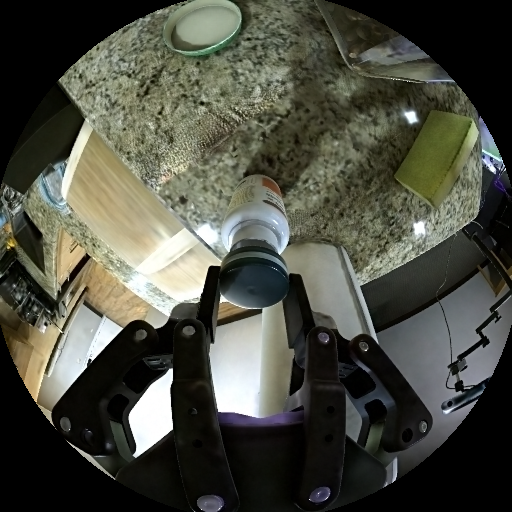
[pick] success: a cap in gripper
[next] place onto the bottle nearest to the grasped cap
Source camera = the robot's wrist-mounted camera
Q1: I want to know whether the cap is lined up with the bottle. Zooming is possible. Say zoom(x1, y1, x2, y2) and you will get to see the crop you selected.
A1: zoom(200, 210, 300, 310)
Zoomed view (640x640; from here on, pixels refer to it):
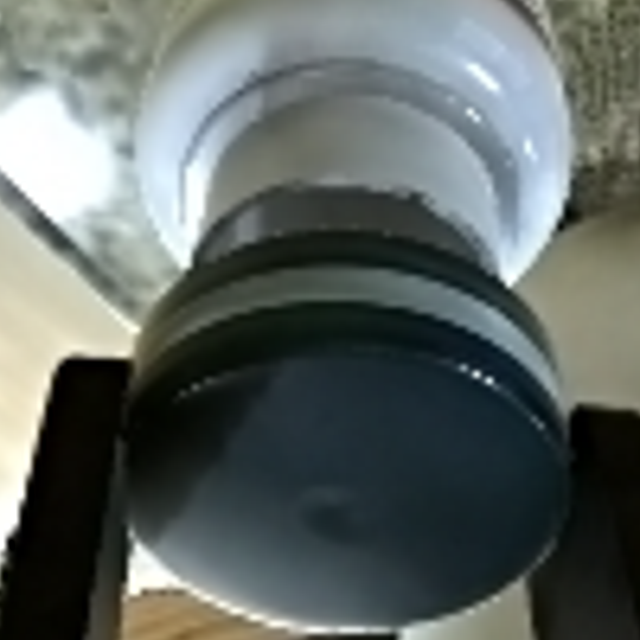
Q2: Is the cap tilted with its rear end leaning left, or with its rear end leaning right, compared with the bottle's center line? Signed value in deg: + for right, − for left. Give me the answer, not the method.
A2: 0
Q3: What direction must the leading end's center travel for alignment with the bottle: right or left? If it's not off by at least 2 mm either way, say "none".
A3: none
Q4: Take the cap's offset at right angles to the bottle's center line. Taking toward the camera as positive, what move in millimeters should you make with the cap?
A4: 1.6 mm
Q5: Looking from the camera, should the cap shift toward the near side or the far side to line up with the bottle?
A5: Near side
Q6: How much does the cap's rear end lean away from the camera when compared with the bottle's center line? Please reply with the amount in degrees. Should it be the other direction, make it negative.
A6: -1
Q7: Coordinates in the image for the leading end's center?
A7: x=344, y=399
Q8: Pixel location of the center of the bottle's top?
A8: x=344, y=306
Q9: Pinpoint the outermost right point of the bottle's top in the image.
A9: x=504, y=316
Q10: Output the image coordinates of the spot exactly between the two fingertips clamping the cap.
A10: x=338, y=457
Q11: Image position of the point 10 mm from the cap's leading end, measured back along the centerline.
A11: x=340, y=481
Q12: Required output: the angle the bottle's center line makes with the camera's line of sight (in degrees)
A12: 42°
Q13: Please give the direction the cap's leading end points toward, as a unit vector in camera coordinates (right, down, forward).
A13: [0.03, -0.65, 0.76]
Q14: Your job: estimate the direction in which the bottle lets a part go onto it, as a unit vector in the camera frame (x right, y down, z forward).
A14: [0.03, -0.66, 0.75]
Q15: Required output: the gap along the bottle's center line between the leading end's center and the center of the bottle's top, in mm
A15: 11.1 mm
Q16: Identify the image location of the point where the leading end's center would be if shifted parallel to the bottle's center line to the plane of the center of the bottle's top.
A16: x=348, y=318
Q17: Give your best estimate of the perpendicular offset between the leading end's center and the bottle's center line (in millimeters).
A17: 1.7 mm
